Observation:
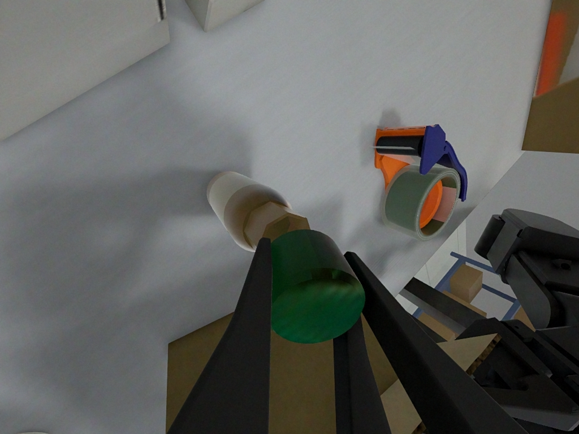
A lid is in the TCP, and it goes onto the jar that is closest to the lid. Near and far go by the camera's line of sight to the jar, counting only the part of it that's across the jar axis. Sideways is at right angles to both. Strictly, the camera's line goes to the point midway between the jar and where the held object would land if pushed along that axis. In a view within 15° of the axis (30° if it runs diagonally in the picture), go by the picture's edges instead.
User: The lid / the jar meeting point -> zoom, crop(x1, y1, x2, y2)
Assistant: crop(190, 190, 380, 380)
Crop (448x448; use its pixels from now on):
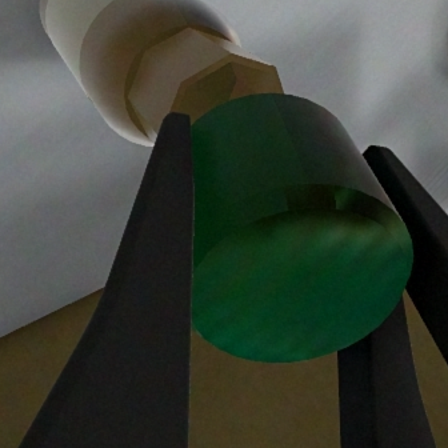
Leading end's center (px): (264, 173)
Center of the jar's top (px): (229, 123)
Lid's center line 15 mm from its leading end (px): (283, 243)
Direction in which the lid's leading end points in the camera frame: [-0.12, -0.44, 0.89]
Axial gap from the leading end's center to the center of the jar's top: 0.0110 m
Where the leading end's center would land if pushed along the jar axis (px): (233, 144)
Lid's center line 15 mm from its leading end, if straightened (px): (320, 227)
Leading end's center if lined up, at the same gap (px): (261, 151)

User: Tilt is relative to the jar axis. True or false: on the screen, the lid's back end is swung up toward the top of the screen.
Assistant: False

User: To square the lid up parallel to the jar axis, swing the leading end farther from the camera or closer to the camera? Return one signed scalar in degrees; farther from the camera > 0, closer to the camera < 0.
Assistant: -10

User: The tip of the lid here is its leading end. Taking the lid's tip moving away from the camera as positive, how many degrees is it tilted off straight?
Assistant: 10°

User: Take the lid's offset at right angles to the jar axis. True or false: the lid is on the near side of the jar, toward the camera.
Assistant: False

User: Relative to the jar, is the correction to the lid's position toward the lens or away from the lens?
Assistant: Toward the lens
